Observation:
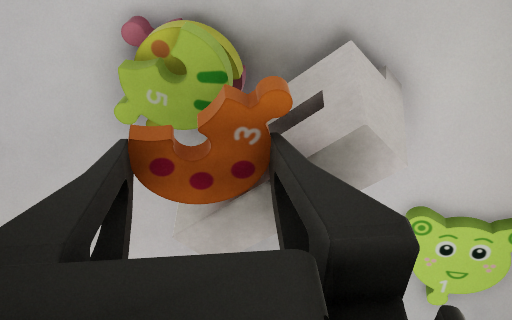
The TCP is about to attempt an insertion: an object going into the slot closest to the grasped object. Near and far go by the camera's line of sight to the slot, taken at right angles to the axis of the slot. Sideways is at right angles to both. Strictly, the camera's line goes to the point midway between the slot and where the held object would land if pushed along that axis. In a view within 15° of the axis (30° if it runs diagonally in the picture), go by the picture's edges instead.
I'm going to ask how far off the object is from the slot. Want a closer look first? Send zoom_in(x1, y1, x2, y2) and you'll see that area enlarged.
zoom_in(130, 20, 410, 300)
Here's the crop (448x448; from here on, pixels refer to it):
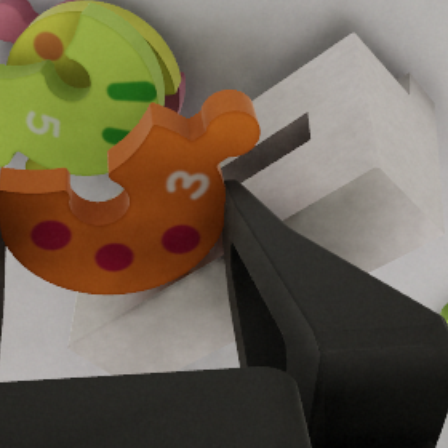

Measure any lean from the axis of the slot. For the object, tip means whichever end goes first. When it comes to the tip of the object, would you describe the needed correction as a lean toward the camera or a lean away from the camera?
Toward

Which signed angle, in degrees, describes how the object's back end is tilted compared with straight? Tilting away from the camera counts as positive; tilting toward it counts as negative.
-5°

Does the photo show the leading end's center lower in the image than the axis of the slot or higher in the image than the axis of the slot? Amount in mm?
23.6 mm lower

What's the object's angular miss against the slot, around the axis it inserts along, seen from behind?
9 degrees counterclockwise

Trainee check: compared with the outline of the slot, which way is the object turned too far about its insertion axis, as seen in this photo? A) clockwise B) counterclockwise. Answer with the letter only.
B

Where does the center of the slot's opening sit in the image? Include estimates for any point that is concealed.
(226,178)

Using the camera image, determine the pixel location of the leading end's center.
(177,265)

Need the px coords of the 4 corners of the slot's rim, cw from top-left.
(154,211), (307,111), (310,139), (151,239)

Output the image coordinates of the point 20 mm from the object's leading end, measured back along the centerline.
(125,215)

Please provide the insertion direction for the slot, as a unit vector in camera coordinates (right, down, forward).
[0.67, 0.53, 0.52]

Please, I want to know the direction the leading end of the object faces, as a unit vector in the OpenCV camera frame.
[0.56, 0.58, 0.60]

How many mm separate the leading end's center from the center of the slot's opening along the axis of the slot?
1.3 mm

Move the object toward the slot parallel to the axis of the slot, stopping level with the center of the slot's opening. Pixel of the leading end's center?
(181,267)
